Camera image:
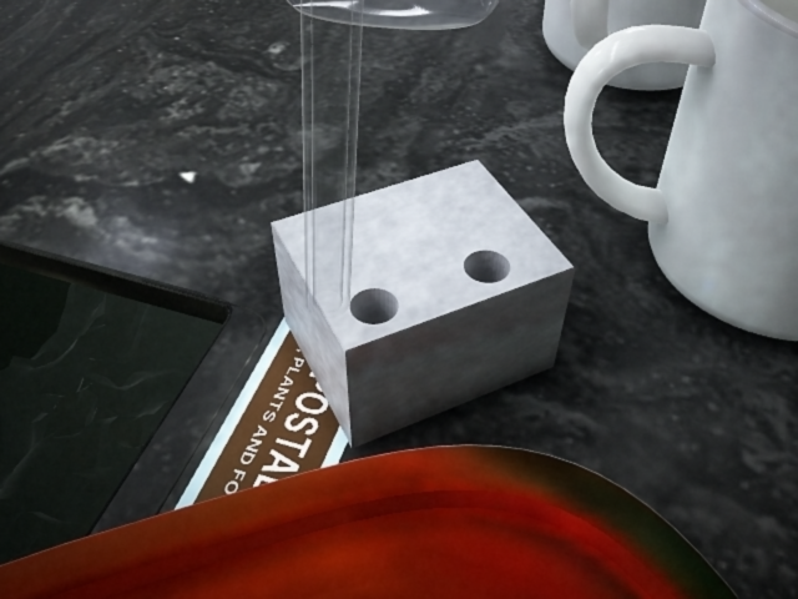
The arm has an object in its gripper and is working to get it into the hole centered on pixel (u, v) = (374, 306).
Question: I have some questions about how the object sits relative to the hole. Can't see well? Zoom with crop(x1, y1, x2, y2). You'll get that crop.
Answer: crop(220, 150, 450, 380)
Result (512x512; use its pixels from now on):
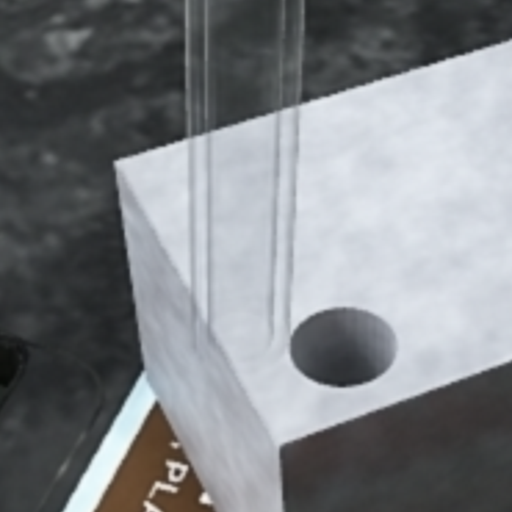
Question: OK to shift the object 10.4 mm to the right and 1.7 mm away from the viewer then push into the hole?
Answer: Not yet. Swing the object's back end 4° to the left and 3° away from the viewer, pivoting on its bottom. Then make that move, and slide it straight in.
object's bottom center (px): x=240, y=336
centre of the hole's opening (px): x=343, y=346
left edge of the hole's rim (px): x=289, y=349
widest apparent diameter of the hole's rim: 108 px
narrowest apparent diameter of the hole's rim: 79 px
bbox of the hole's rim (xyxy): [289, 307, 397, 387]
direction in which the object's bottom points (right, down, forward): [-0.07, 0.65, 0.76]
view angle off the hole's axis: 43°
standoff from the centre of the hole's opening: 4.3 mm
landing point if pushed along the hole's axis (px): x=242, y=364
